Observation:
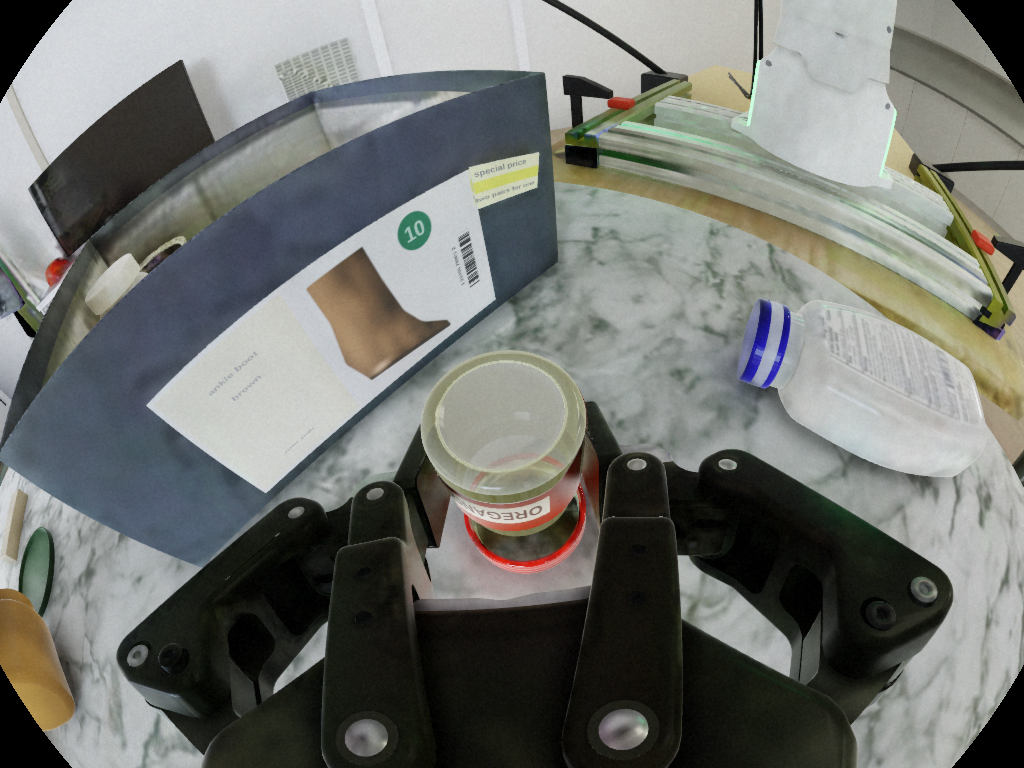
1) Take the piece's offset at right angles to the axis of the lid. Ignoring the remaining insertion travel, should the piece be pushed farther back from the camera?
No.
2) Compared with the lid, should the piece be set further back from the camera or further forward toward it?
Further forward
